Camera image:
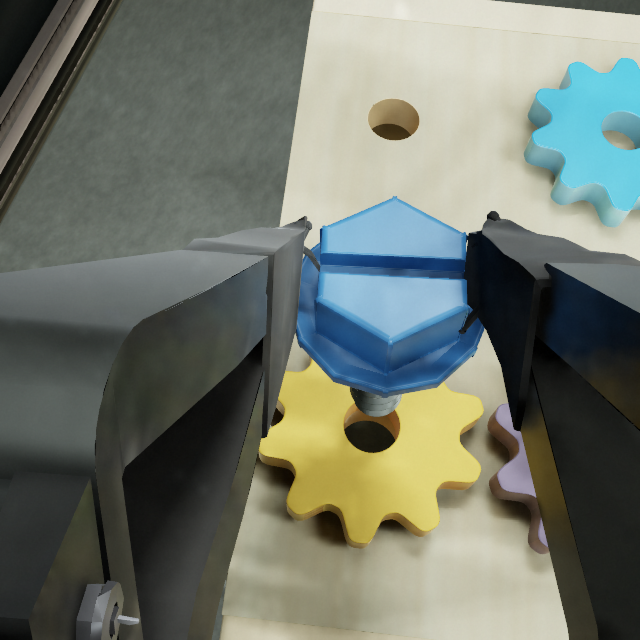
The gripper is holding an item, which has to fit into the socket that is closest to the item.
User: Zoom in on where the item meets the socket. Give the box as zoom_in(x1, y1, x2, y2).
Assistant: zoom_in(310, 300, 500, 490)
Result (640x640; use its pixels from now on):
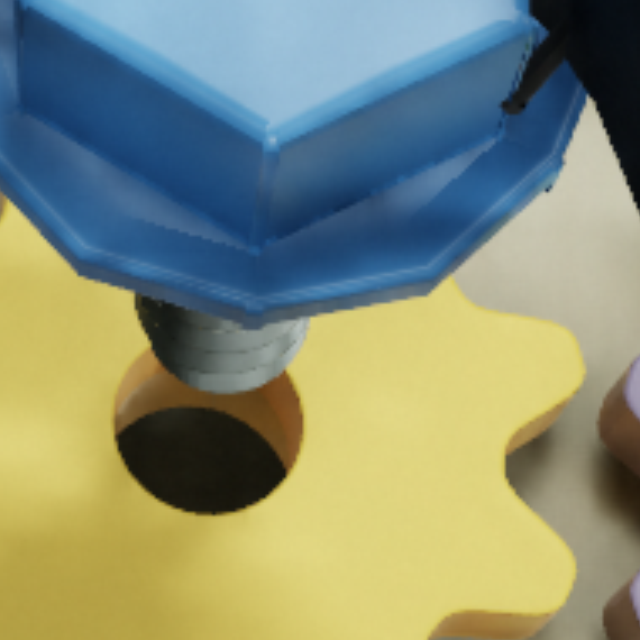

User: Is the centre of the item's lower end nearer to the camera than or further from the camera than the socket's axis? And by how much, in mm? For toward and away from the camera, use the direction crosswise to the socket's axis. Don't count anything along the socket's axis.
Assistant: 3.3 mm further

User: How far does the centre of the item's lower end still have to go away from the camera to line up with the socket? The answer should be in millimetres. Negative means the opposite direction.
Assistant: -3.3

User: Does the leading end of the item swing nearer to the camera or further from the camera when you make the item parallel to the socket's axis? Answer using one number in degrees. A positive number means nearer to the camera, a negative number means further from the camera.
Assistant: -1

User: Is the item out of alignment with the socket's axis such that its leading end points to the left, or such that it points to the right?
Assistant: Right

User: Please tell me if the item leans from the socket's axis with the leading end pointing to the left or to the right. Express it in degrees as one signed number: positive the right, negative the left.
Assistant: 3
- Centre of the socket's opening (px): [208, 420]
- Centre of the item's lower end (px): [226, 321]
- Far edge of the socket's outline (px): [234, 333]
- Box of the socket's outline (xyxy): [112, 328, 302, 514]
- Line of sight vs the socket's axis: 17 degrees
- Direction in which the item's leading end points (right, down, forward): [0.02, 0.43, 0.90]
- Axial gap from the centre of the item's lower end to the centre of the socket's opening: 11.9 mm
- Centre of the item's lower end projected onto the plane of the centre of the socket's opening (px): [210, 373]
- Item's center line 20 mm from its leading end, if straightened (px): [257, 216]
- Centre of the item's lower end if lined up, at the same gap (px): [223, 370]
